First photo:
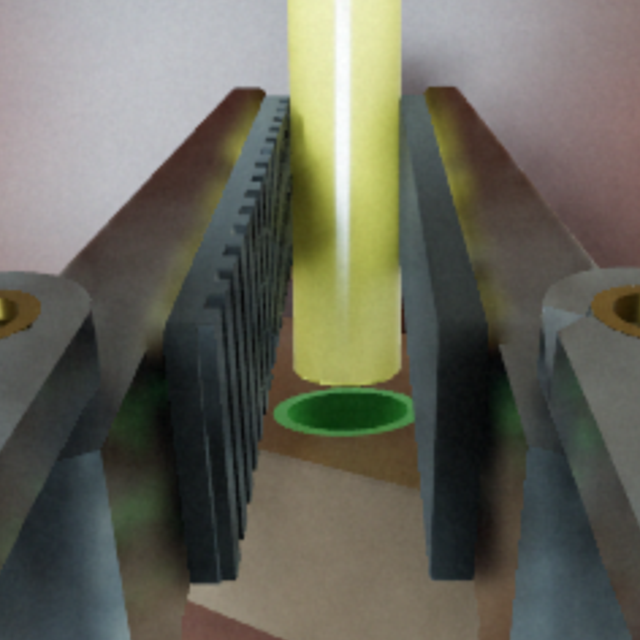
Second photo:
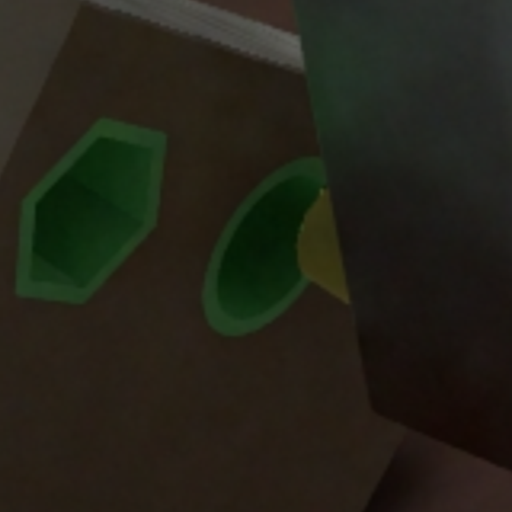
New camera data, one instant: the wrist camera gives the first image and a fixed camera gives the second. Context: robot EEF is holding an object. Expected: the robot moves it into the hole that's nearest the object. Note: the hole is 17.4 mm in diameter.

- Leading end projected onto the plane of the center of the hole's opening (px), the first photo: (348, 432)
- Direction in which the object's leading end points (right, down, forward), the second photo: [-0.58, -0.45, 0.68]
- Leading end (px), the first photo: (347, 382)
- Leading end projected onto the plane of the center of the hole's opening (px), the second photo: (278, 179)
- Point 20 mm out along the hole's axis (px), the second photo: (428, 342)
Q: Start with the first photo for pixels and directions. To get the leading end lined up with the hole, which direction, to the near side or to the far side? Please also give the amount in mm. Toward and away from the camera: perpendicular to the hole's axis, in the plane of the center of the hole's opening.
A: Far side, 9.3 mm
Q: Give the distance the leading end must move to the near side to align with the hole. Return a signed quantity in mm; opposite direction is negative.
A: -9.3
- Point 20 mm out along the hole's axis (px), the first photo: (344, 273)
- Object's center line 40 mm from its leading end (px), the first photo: (345, 72)
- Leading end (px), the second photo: (330, 209)
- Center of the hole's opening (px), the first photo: (347, 410)
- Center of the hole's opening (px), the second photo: (274, 247)
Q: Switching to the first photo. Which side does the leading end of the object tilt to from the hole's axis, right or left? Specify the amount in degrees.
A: Left, 1°
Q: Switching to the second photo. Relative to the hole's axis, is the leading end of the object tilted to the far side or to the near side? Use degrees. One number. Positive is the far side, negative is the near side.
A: 0
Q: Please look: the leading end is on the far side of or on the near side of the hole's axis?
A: Near side
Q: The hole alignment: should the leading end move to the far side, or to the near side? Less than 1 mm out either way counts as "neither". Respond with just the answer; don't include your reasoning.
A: Far side
